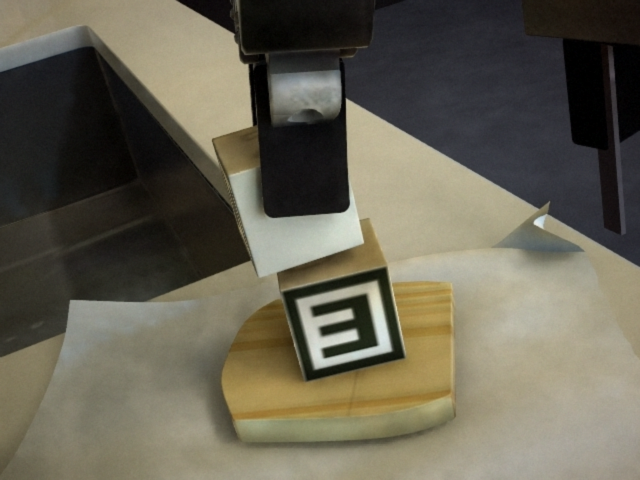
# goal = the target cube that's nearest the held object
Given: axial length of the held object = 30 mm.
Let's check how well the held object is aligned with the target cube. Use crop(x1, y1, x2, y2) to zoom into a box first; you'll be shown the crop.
crop(120, 120, 370, 370)
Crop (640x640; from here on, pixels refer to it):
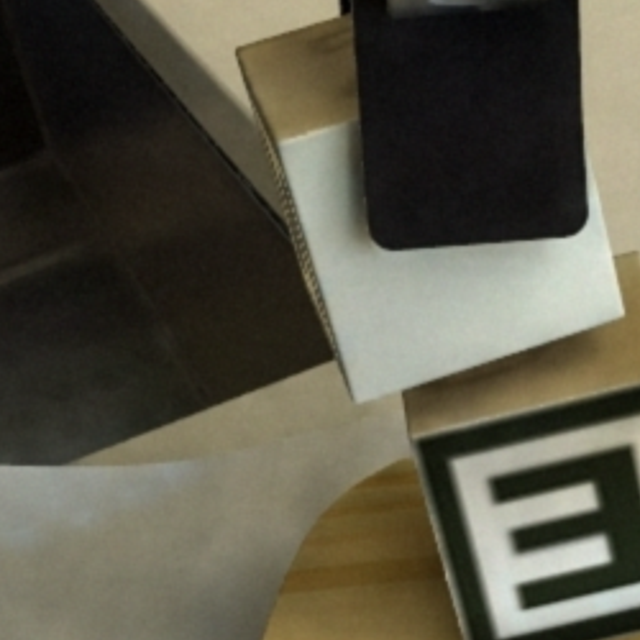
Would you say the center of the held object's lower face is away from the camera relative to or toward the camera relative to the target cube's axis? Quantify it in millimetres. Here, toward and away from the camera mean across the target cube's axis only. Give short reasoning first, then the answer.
Leading end at [460, 304], target cube at [529, 336]
Gap along the axis ≈ 4.0 mm
Pushed straight on, it lands at [468, 335]
Its miss has a component of 16.4 px away from the camera
Scale that way ≈ 4.36 px/mm
Offset = 16.4 / 4.36 = 3.8 mm
Answer: 3.8 mm away
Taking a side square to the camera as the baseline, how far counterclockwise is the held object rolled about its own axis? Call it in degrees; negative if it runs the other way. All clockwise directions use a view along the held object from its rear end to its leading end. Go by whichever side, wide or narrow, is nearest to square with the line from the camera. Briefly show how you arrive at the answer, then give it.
Across its leading end, its midline runs from [329, 346] to [588, 262]
Square to the camera, that would run from [327, 339] to [592, 268]
So it's rolled about 6° counterclockwise
Answer: 6
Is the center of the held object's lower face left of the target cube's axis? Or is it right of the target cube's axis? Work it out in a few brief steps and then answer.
Leading end at [460, 304], target cube at [529, 336]
Gap along the axis ≈ 4.0 mm
Pushed straight on, it lands at [468, 335]
Its miss has a component of 59.0 px left
Scale that way ≈ 9.23 px/mm
Offset = 59.0 / 9.23 = 6.4 mm
Answer: Left
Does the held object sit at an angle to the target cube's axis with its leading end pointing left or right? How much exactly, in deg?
0 degrees
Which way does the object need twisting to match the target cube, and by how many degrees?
Clockwise, 8°
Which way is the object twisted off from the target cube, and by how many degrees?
Counterclockwise, 8°
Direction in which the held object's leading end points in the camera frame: [0.22, 0.86, 0.46]
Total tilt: 0 degrees
